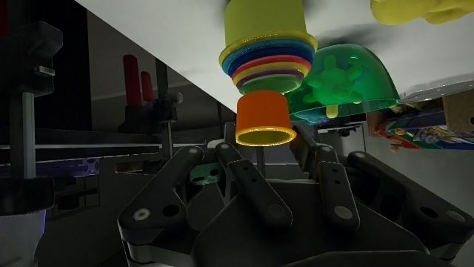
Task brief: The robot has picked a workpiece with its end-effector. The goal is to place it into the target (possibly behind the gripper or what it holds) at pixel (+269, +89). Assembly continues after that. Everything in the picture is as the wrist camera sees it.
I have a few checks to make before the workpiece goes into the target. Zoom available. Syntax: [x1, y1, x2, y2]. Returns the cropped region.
[200, 40, 330, 170]
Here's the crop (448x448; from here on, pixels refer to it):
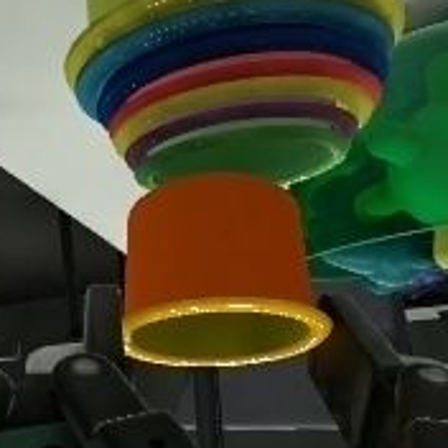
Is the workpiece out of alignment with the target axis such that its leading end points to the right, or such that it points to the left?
right
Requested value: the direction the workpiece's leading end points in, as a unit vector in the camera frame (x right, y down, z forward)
[-0.01, -0.95, 0.30]
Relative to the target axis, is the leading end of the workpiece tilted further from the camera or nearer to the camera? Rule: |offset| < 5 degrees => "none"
further
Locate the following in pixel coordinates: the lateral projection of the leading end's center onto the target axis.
[244, 212]
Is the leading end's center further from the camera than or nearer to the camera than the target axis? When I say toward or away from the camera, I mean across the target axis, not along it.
nearer
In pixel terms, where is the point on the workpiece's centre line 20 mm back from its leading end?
[215, 285]
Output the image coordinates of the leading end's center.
[212, 208]
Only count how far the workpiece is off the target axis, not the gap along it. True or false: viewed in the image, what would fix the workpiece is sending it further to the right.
True
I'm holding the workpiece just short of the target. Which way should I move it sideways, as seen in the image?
Right.
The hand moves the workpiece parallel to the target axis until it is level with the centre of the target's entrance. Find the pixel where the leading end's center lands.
[207, 166]
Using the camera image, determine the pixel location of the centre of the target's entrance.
[240, 170]
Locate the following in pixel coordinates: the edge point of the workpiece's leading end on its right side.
[294, 201]
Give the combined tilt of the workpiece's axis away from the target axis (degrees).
14
